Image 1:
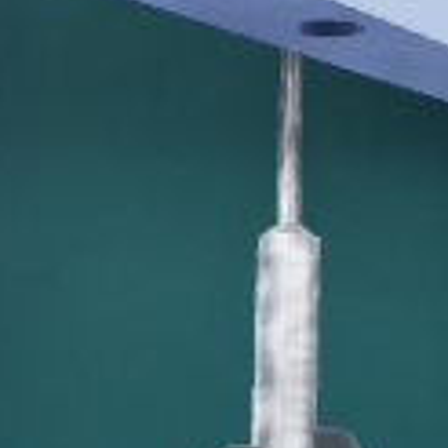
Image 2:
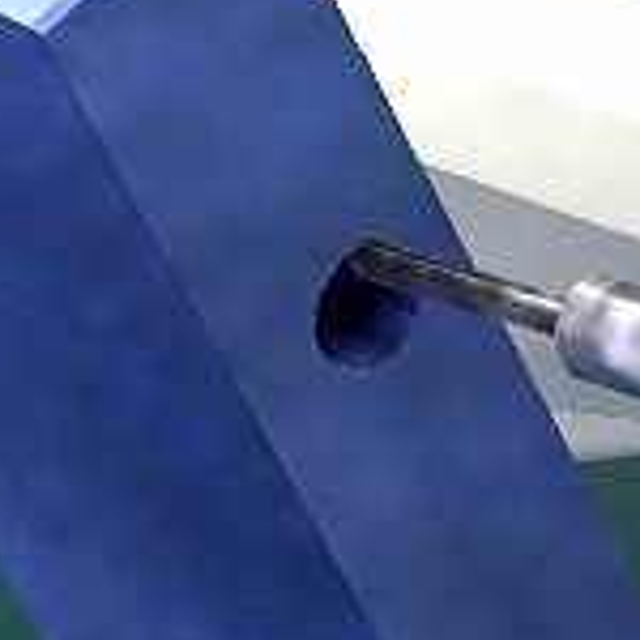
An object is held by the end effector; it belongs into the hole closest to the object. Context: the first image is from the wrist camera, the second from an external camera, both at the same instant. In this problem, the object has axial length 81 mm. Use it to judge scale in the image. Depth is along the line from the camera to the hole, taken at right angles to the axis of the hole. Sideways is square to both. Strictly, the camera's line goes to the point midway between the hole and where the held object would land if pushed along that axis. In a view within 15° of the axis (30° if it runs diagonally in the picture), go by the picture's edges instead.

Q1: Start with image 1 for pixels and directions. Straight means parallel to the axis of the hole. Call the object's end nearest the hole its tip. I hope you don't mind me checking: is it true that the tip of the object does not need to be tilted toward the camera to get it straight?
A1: No
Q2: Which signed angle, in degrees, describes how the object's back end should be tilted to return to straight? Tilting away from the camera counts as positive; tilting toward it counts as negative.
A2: +8°
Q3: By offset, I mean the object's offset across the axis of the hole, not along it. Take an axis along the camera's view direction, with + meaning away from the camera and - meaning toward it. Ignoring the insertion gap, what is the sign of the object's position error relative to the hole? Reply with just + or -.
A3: -
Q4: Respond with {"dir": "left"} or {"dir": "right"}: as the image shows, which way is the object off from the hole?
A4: {"dir": "left"}
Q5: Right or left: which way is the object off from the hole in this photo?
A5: It's off to the left.
